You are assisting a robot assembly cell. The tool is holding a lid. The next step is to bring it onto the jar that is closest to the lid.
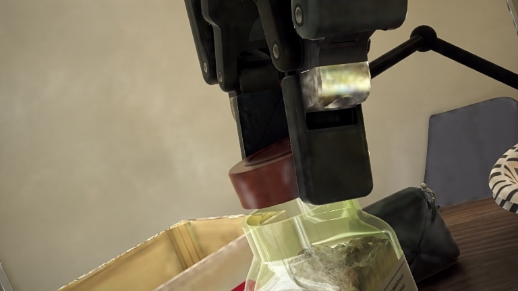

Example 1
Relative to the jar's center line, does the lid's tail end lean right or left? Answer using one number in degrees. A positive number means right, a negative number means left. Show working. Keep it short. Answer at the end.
Bottom at x=305, y=179
10 mm back along its center line: x=293, y=151
If it were straight, that would be at x=294, y=151
The difference has a component of 0.5 px left
At about 3.06 px/mm, that's 0.5 / 3.06 = 0.2 mm
Its tail end leans asin(0.2 / 10) = 1° that way, so its bottom points right
Final answer: -1
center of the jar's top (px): x=295, y=202
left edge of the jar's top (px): x=240, y=224
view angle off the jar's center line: 77°
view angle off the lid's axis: 79°
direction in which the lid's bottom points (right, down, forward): [0.39, 0.91, 0.12]
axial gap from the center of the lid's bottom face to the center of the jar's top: 5.4 mm
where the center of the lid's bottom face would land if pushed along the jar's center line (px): x=311, y=194
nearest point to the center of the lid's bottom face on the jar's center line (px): x=289, y=187
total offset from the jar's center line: 6.3 mm
